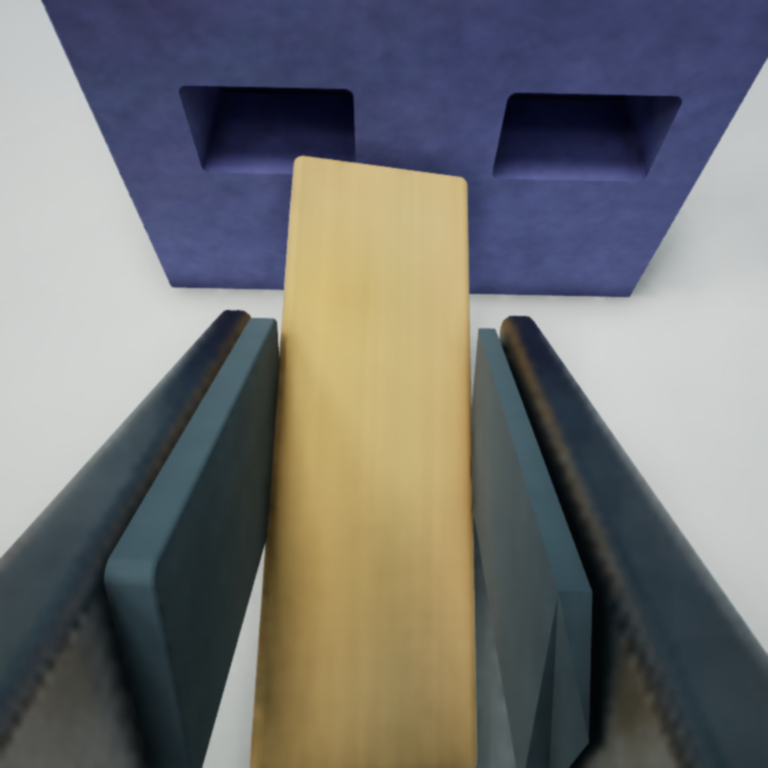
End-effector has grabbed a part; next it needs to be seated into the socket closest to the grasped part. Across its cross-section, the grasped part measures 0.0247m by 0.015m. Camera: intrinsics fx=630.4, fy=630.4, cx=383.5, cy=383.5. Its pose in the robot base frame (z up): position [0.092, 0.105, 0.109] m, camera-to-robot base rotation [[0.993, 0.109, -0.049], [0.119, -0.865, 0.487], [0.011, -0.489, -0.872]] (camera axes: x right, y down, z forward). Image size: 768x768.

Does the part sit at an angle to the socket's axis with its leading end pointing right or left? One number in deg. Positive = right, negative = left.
-1.7
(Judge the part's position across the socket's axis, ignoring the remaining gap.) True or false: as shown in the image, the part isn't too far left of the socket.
True
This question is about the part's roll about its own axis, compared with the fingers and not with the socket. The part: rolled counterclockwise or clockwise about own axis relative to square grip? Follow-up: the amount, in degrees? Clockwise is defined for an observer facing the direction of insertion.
clockwise, 11.1°
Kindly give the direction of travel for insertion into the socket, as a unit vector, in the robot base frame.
[-0.10, 0.99, 0.00]
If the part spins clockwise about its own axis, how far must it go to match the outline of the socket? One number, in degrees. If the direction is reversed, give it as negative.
-10.4
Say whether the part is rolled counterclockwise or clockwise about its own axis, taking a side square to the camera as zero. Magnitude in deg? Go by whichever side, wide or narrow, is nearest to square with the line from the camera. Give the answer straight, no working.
clockwise, 9.0°
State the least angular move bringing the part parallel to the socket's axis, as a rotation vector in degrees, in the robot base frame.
[-13, -1, 0]
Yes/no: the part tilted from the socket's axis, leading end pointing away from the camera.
no
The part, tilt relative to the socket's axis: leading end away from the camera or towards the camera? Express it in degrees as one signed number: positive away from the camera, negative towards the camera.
-12.8
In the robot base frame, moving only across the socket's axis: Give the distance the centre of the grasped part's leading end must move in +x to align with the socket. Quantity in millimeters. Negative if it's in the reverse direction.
-17
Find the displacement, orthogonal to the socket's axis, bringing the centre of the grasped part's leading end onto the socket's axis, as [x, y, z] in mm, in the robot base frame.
[-16.5, -1.7, 0.1]
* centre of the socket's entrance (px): [272, 133]
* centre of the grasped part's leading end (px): [374, 193]
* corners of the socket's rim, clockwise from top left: [176, 85], [353, 89], [356, 175], [203, 172]
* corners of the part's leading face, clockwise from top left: [294, 150], [469, 174], [440, 228], [289, 209]
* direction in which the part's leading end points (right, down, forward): [0.02, -0.96, 0.28]
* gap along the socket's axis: 13 mm
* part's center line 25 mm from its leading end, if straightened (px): [370, 331]
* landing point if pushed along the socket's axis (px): [376, 136]
